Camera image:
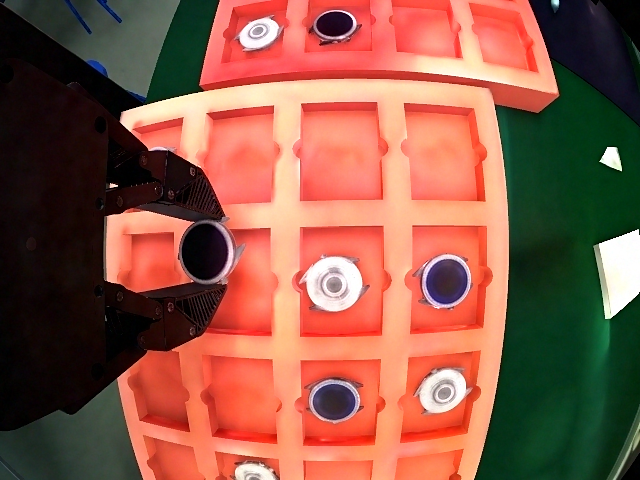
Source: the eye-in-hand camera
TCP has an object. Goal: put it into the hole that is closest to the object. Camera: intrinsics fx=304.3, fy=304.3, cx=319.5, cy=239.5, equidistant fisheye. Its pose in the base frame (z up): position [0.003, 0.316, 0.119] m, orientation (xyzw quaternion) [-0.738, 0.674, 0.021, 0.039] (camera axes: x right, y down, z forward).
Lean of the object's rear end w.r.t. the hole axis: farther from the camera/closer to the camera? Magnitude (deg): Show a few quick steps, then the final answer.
Leading end at [211, 252]
10 mm back along its center line: [203, 251]
If it were straight, that would be at [204, 252]
The difference has a component of 1.0 px farther from the camera
At about 1.39 px/mm, that's 1.0 / 1.39 = 0.7 mm
Its rear end leans asin(0.7 / 10) = 4° that way, so its leading end points closer to the camera
=> 4 deg farther
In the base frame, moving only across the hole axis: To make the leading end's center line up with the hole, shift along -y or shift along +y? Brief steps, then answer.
Move down in the image ≈ 23.7 mm, along [-0.97, -0.25, 0.00]
Move farther from the camera ≈ 0.2 mm, along [-0.25, 0.97, 0.00]
y: 23.7 × -0.25 + 0.2 × 0.97 = -5.7 mm
=> -y
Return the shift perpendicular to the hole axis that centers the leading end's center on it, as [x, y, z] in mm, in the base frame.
[-23.0, -5.8, 0.0]
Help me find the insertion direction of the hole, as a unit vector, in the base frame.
[0.00, 0.00, -1.00]
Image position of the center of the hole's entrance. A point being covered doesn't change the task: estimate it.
[232, 282]
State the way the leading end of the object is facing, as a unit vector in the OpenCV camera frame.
[0.16, 0.05, 0.99]
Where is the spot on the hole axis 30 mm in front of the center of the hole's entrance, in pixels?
[216, 287]
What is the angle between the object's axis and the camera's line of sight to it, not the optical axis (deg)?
30
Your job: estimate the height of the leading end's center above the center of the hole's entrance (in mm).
29.2
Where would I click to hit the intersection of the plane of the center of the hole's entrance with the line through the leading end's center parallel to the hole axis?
[227, 251]
